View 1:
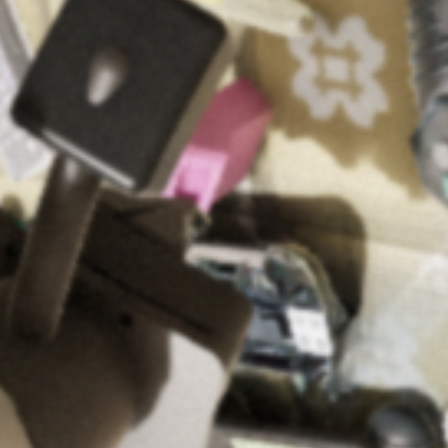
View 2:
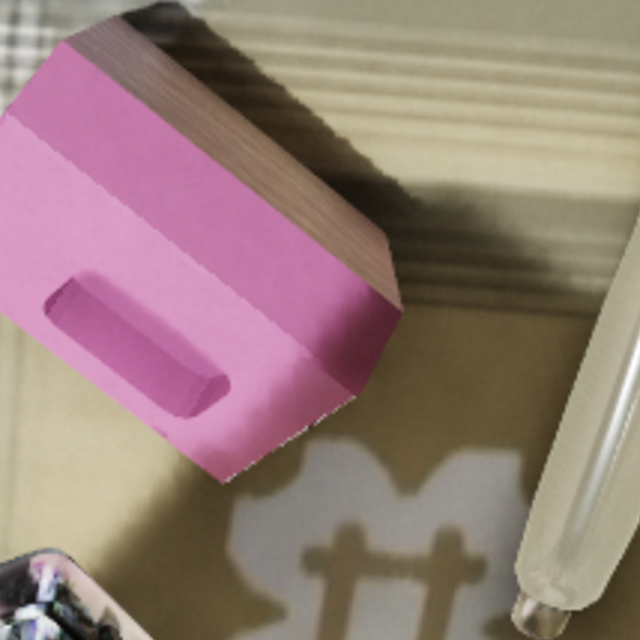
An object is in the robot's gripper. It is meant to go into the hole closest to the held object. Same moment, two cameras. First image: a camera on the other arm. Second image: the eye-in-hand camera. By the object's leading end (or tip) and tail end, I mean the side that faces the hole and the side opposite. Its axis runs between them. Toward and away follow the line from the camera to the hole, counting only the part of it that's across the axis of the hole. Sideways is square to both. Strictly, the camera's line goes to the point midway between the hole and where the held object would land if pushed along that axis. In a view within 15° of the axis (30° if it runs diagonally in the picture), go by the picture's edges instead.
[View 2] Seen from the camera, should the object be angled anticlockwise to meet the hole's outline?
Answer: Yes

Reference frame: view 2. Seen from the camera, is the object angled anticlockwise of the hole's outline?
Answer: No

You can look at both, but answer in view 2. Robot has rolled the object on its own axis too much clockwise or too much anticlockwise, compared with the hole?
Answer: clockwise

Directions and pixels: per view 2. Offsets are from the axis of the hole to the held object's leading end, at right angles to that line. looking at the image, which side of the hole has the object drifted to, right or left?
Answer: right

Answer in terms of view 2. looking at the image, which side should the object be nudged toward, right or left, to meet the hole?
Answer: left

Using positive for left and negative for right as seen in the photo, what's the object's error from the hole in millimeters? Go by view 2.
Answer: -7.6 mm

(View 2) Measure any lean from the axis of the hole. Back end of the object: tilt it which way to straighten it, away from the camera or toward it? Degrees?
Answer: Away from the camera, 15°

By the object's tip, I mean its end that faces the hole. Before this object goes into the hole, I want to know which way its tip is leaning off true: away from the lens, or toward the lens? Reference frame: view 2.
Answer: Away from the lens

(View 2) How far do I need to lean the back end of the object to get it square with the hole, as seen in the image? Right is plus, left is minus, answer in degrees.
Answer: -23°
